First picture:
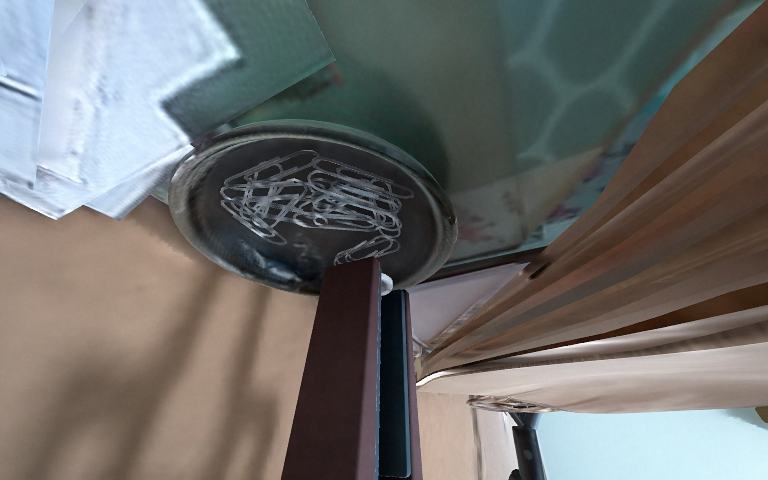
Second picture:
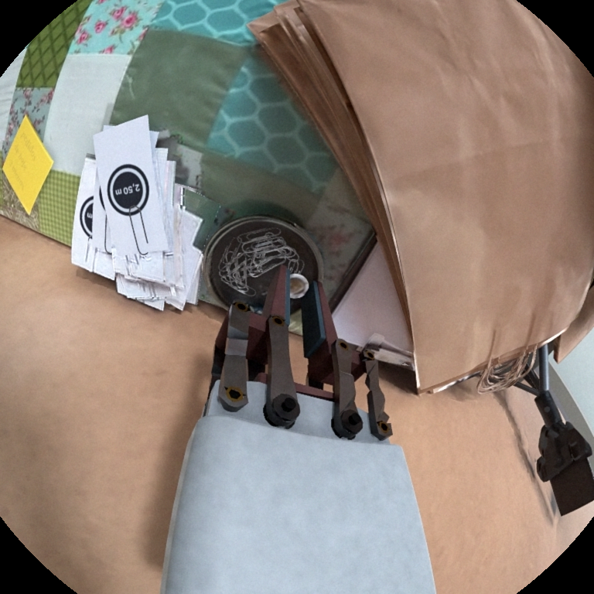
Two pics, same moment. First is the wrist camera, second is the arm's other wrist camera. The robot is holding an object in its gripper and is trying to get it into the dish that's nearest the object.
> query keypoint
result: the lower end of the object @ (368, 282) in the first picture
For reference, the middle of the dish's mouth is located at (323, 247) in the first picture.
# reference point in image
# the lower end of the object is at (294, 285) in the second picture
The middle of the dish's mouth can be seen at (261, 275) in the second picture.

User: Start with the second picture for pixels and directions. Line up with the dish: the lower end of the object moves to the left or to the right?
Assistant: Left
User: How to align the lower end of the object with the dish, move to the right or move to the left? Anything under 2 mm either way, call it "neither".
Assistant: Left
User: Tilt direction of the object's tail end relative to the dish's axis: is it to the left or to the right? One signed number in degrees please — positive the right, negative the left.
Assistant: 0
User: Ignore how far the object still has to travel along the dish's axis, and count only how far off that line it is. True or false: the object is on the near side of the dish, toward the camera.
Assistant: False
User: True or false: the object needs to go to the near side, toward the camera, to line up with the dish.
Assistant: True
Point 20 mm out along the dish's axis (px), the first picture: (314, 302)
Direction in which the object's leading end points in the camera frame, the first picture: [0.01, -0.81, 0.58]
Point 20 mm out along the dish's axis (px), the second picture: (259, 290)
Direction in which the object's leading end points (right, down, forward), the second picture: [-0.02, -0.56, 0.83]
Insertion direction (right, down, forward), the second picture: [-0.02, -0.58, 0.82]
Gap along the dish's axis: 3.2 mm
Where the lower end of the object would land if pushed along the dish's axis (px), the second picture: (294, 283)
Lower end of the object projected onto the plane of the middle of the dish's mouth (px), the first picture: (368, 275)
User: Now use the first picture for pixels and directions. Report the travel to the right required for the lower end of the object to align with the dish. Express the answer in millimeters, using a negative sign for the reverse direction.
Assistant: -17.8
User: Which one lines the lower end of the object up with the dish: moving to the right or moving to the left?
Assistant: Left
